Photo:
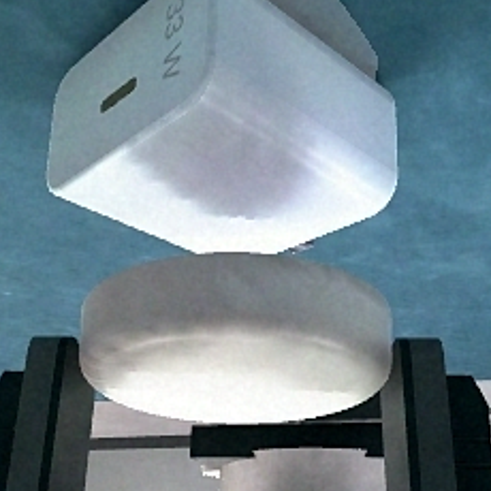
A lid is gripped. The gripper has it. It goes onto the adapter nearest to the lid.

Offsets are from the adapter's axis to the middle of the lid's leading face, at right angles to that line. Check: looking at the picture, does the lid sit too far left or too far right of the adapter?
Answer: Too far right
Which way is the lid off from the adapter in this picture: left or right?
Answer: right
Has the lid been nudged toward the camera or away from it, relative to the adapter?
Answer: Toward it
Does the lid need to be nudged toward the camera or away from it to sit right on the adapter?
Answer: Away from it
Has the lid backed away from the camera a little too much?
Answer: No
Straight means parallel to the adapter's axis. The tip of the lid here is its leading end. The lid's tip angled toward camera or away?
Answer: away
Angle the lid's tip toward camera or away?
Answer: toward
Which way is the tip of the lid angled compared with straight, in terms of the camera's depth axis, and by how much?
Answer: Away from the camera, 3°
